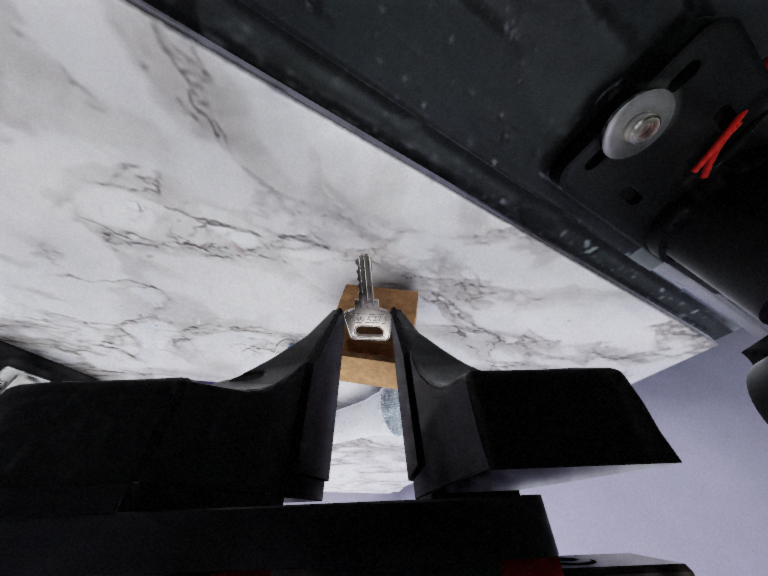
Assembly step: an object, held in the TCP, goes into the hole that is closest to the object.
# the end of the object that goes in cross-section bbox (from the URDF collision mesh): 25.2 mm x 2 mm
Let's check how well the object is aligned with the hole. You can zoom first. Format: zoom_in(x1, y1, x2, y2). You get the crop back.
zoom_in(280, 250, 450, 420)
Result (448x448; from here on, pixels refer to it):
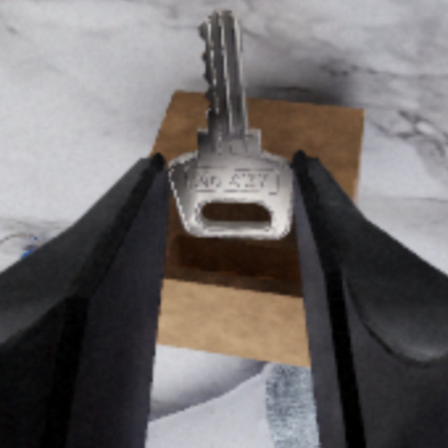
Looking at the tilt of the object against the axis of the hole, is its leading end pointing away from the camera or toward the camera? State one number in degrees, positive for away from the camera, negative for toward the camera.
-12
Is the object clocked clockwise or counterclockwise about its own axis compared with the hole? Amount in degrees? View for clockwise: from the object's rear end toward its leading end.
Counterclockwise, 5°
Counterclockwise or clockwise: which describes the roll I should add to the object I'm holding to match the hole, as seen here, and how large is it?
Clockwise, 5°.
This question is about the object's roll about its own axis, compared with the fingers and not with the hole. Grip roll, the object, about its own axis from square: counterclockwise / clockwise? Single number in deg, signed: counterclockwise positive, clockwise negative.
-7
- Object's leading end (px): (237, 235)
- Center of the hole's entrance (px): (239, 258)
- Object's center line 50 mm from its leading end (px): (218, 17)
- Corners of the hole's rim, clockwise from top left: (174, 234), (314, 252), (308, 284), (164, 265)
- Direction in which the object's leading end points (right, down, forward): [0.04, 0.85, 0.53]
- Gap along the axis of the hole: 8 mm
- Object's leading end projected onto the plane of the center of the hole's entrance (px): (239, 256)
